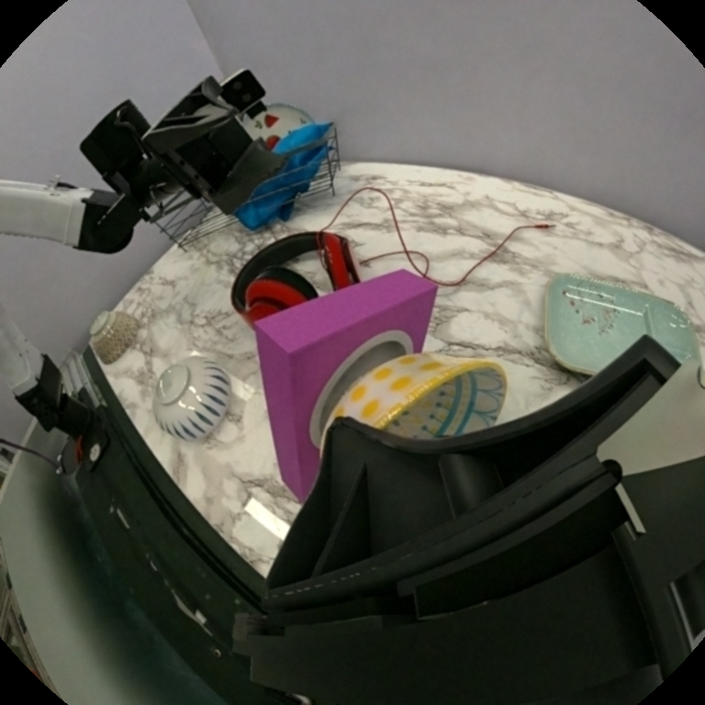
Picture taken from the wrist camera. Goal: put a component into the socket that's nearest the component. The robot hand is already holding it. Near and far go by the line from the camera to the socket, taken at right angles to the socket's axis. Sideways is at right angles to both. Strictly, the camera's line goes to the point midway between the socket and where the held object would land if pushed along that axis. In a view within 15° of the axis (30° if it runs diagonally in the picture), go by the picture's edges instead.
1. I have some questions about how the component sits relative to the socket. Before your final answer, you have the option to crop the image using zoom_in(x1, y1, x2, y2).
zoom_in(230, 320, 420, 510)
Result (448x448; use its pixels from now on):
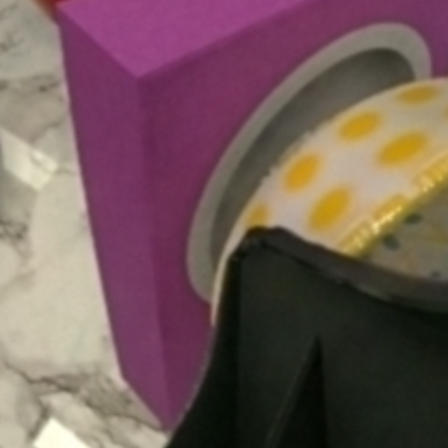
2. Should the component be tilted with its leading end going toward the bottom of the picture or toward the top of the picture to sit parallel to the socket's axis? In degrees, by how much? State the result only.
8° down
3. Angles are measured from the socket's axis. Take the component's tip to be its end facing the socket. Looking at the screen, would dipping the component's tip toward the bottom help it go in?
Yes
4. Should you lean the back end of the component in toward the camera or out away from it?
away
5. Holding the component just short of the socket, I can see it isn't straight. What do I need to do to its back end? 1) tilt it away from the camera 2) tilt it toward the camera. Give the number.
1
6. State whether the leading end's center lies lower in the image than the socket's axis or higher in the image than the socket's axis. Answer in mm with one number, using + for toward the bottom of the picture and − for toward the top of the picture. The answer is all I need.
0.4
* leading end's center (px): (336, 189)
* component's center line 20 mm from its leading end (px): (380, 238)
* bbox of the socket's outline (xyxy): [209, 48, 415, 287]
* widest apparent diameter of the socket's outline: 290 px
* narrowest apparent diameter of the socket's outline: 128 px
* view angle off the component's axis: 55°
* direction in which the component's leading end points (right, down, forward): [-0.51, -0.52, 0.69]
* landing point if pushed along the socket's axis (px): (320, 176)
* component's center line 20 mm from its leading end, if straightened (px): (393, 233)
